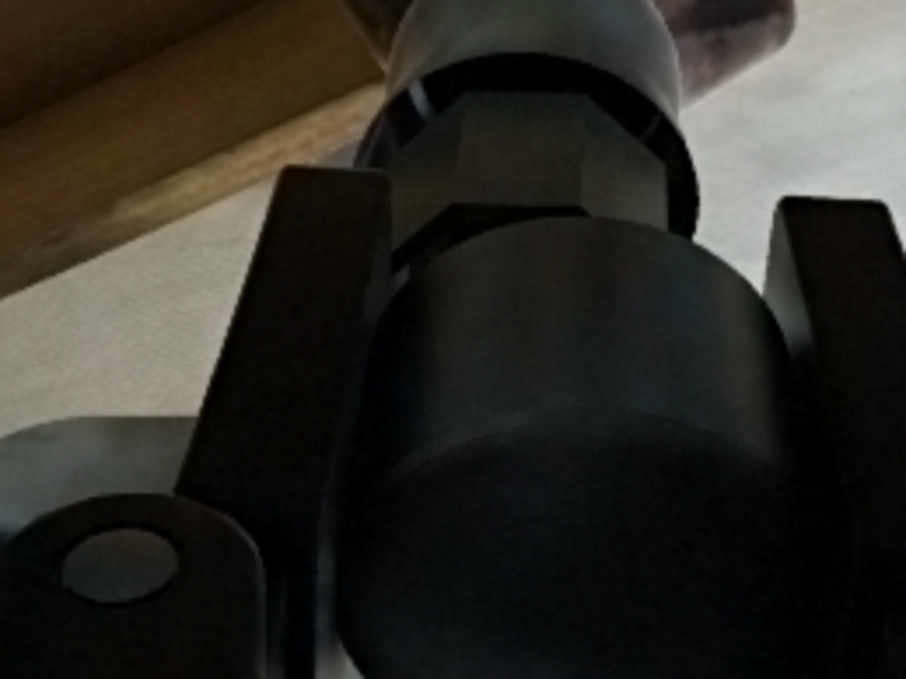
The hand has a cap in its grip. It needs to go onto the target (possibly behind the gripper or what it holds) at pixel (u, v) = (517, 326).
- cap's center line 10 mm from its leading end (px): (578, 508)
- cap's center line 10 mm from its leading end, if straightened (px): (574, 513)
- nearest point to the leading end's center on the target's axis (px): (507, 454)

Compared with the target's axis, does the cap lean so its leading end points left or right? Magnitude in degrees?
left, 1 deg

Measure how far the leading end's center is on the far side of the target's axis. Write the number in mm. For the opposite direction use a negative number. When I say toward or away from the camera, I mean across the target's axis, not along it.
-5.2

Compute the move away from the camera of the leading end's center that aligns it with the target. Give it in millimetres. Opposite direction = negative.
5.2
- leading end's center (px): (578, 396)
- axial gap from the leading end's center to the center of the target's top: 12.8 mm
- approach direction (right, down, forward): [0.04, -0.60, 0.80]
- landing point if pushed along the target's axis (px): (583, 270)

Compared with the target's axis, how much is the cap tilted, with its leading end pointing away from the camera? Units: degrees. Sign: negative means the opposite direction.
2

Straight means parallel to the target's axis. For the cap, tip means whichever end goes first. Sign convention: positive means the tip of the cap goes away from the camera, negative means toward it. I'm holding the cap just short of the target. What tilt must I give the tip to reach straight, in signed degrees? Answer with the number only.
-2
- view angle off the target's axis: 39 deg
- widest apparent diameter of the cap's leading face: 433 px
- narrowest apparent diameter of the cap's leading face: 336 px
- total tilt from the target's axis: 2 deg
